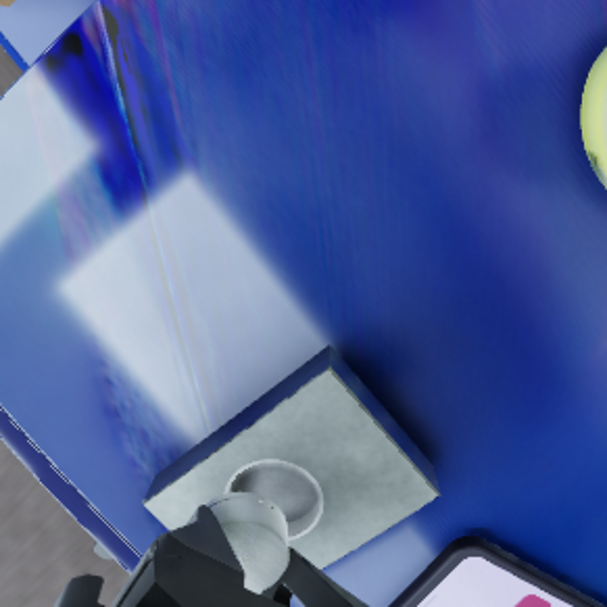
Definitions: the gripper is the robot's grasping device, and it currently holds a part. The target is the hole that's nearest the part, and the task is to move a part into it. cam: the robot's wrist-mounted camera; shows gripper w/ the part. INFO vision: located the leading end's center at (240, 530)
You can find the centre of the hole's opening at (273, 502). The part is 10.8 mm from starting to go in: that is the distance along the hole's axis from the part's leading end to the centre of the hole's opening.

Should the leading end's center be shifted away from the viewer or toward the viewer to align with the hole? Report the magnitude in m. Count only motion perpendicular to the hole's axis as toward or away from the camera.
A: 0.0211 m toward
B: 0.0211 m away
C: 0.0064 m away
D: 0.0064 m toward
D
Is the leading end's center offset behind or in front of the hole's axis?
behind
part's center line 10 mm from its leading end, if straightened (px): (236, 548)
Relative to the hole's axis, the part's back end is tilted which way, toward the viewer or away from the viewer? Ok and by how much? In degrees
2° toward
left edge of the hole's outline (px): (227, 494)
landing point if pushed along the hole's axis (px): (244, 512)
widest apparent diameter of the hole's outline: 92 px
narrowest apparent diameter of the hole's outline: 76 px
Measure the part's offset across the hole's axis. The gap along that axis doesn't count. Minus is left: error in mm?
-9.0 mm
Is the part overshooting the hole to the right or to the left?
left
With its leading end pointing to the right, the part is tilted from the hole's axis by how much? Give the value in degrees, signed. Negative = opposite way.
-7
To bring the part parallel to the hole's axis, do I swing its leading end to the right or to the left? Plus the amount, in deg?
7° right
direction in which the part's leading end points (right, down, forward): [-0.03, -0.32, 0.95]
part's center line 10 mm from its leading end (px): (240, 548)
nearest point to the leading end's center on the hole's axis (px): (270, 520)
